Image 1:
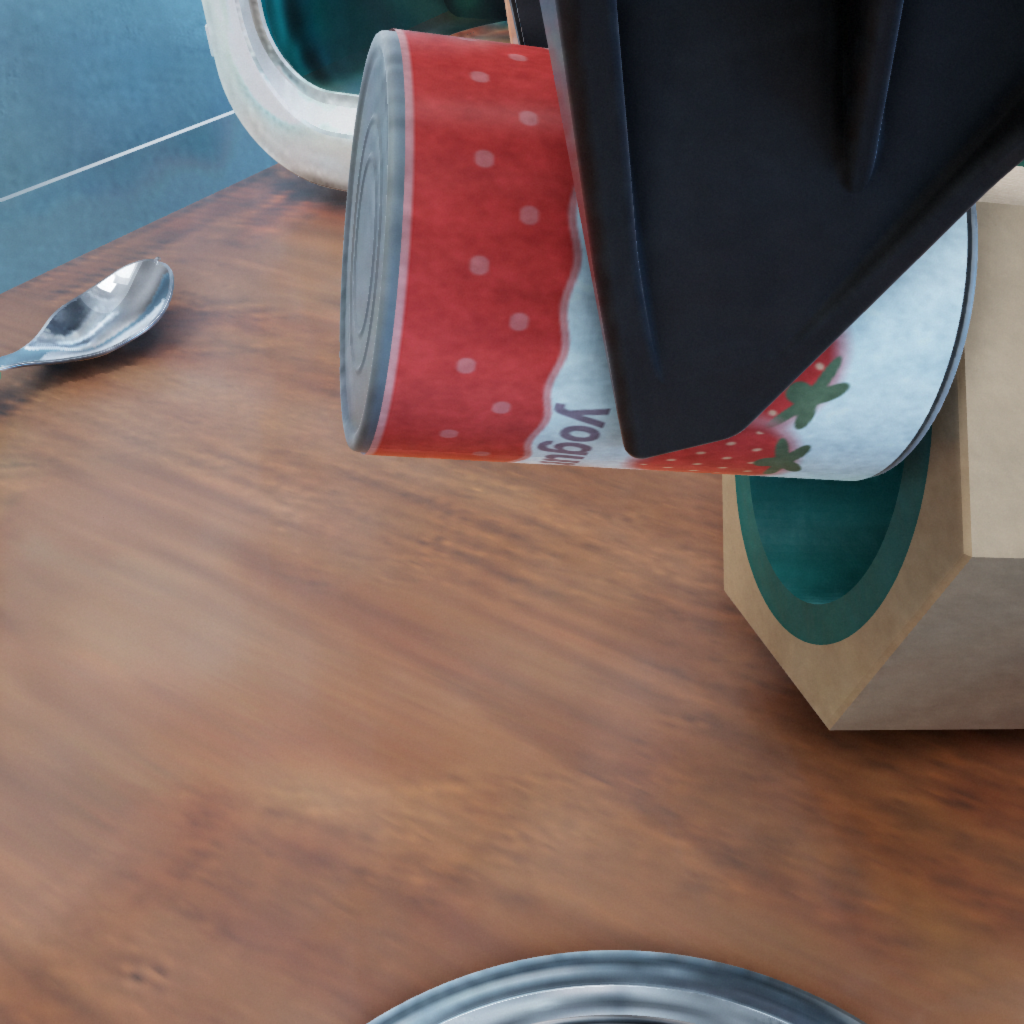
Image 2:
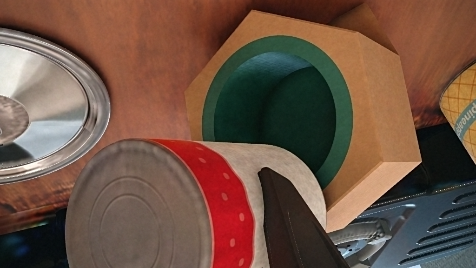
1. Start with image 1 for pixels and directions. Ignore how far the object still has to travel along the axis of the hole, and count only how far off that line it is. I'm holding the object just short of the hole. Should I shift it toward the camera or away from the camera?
I should shift it away from the camera.
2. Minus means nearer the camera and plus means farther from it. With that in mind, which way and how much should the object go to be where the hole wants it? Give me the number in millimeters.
+24.7 mm
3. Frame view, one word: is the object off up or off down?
up
